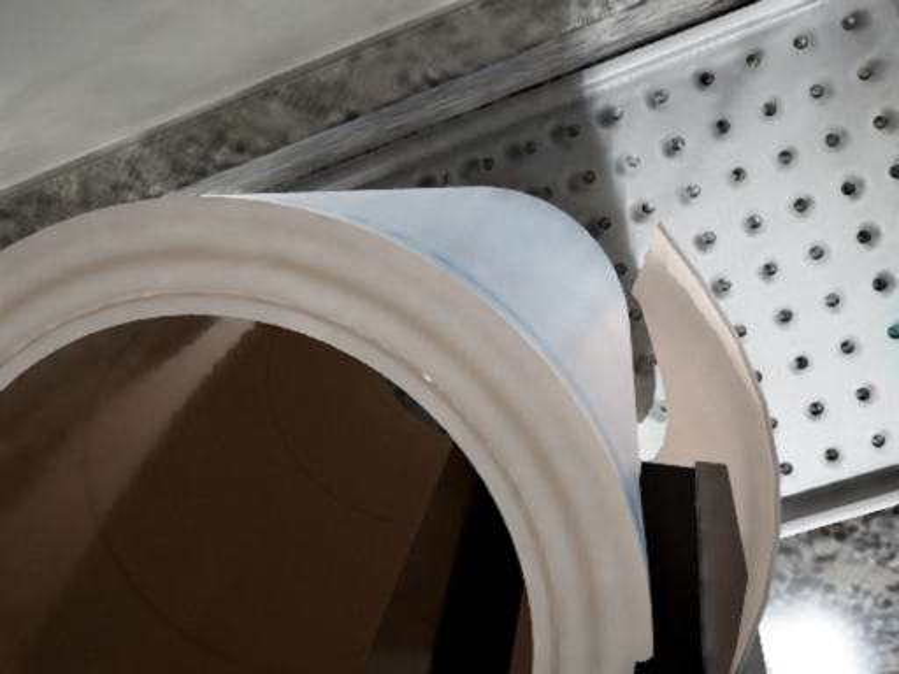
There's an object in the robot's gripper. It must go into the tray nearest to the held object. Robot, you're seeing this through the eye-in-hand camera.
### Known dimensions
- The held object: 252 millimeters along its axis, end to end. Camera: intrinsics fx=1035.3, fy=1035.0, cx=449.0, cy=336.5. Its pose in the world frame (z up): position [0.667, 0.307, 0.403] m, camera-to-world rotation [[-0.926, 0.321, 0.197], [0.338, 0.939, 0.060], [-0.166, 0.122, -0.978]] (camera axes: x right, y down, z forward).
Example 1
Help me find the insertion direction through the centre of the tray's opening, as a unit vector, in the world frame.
[0.00, 0.00, -1.00]
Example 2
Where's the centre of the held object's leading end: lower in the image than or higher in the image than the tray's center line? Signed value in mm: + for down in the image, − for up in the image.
-12.9
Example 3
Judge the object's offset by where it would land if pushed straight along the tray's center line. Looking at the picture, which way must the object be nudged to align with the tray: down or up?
Down
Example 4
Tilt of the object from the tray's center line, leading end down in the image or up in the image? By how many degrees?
0.8 degrees up
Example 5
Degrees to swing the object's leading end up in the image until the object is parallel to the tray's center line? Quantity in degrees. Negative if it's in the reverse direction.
-0.8
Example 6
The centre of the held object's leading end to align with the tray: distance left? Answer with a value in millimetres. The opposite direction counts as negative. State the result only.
-0.9
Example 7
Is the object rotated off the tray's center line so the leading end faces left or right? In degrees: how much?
0.4 degrees left
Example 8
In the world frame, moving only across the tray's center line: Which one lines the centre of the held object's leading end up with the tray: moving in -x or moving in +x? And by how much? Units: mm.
3.6 mm +x
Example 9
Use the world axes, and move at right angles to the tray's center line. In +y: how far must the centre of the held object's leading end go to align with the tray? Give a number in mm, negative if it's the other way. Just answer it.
12.4
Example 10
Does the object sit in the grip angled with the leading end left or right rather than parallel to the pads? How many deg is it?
0.3 degrees right
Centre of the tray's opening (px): (483, 374)
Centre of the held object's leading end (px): (480, 339)
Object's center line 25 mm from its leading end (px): (470, 349)
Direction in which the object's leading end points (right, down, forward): [0.16, -0.14, 0.98]
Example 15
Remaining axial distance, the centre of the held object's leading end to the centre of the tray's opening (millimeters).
Can't tell exactly from nearly end-on: roughly 0 to 30 mm. A side view would settle it.
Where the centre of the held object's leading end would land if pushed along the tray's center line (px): (481, 338)
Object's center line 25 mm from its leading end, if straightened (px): (470, 348)
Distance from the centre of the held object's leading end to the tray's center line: 12.9 mm
